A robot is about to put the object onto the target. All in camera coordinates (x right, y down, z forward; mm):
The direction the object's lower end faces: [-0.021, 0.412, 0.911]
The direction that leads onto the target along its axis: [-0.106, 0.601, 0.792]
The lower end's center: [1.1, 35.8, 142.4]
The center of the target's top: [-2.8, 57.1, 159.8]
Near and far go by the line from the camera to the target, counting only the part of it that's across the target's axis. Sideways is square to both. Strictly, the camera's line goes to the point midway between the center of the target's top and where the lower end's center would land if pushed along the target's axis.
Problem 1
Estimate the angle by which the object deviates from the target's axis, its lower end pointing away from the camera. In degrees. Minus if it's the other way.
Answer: 13.7
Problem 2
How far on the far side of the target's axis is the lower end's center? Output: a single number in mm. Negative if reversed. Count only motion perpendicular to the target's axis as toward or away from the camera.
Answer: 6.6
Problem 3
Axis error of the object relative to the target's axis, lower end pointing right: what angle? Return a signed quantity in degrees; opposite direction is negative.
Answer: 1.2
